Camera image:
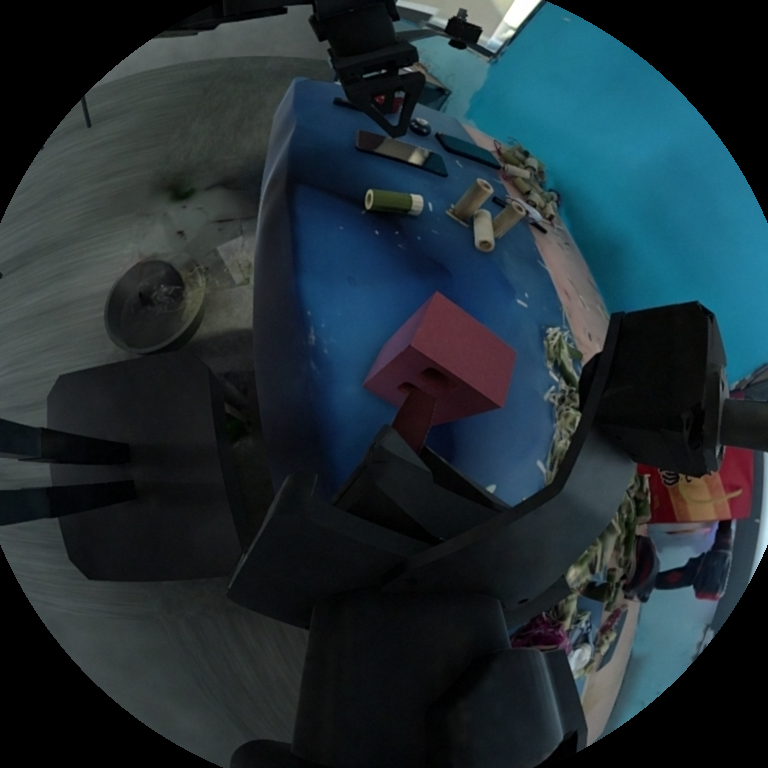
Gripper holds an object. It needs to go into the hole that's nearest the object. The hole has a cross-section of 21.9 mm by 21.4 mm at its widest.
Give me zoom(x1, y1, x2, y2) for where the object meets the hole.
zoom(380, 330, 500, 450)
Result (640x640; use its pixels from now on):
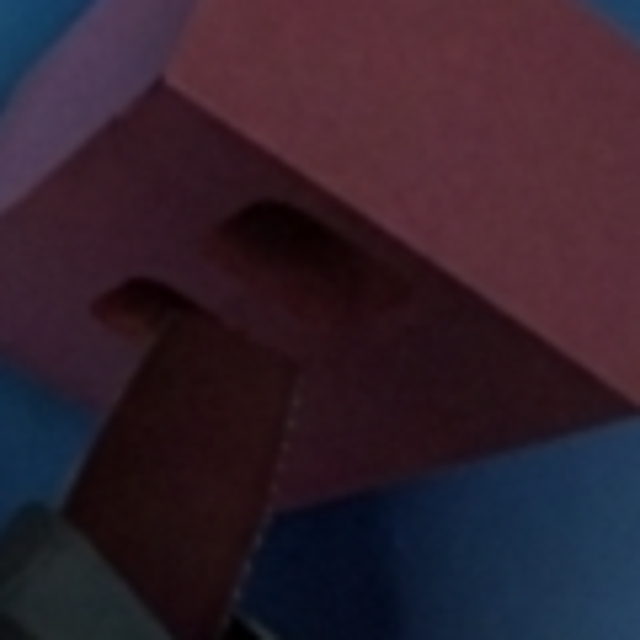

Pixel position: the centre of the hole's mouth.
(302, 268)

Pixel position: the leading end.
(224, 358)

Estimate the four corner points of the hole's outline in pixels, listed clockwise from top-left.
(183, 244), (272, 189), (428, 294), (328, 337)

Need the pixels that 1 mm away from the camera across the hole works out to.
4.1

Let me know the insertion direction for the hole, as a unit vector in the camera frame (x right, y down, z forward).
[0.41, -0.82, 0.39]

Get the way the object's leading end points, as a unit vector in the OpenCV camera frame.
[0.40, -0.83, 0.38]

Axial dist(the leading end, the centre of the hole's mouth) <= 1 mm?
no

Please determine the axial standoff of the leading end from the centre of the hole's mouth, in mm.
14.8 mm

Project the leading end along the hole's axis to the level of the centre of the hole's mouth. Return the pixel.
(271, 248)

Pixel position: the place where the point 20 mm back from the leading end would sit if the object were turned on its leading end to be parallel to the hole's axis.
(154, 518)

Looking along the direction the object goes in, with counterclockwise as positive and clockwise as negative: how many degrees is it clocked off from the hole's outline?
14°

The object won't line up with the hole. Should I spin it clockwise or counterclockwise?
Spin it 14° clockwise.

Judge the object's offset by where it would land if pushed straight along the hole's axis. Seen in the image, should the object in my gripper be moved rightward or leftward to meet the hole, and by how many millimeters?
Rightward, 4.2 mm

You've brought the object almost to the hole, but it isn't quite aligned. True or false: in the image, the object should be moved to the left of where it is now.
False

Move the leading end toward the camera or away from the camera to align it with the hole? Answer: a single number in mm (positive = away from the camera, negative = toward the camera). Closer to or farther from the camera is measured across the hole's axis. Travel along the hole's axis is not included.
1.6
